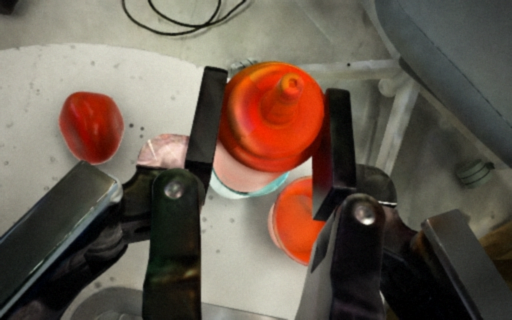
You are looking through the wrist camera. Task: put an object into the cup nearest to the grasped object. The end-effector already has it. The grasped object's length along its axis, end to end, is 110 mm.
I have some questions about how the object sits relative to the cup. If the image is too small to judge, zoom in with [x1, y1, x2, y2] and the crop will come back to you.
[120, 0, 400, 280]
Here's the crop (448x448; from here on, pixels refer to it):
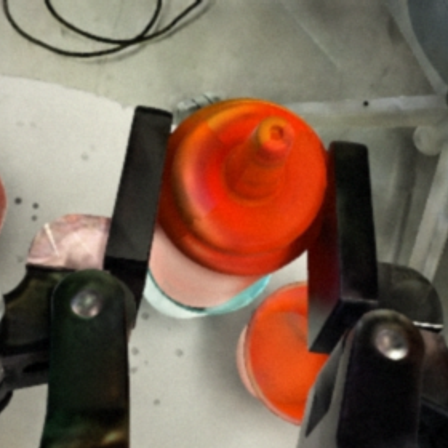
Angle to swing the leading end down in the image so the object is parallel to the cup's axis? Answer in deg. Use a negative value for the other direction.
7
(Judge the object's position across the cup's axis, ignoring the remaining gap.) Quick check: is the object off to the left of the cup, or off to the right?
It's off to the left.
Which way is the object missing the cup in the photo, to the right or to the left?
It's missing it to the left.
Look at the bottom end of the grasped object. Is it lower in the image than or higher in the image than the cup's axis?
Lower
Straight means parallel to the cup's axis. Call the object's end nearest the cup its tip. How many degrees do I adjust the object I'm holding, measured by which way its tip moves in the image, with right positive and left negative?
-5°
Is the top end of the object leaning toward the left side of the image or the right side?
Left side
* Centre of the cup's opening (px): (210, 248)
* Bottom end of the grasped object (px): (201, 254)
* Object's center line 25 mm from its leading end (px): (211, 246)
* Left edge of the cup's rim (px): (145, 245)
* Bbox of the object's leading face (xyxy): [148, 201, 254, 307]
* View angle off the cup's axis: 17°
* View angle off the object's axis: 8°
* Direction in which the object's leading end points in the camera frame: [-0.13, 0.08, 0.99]
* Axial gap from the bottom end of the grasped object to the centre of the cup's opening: 22.9 mm
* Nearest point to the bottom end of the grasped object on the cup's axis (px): (224, 233)
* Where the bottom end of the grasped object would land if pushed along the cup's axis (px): (189, 267)
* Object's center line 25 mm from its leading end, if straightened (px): (218, 236)
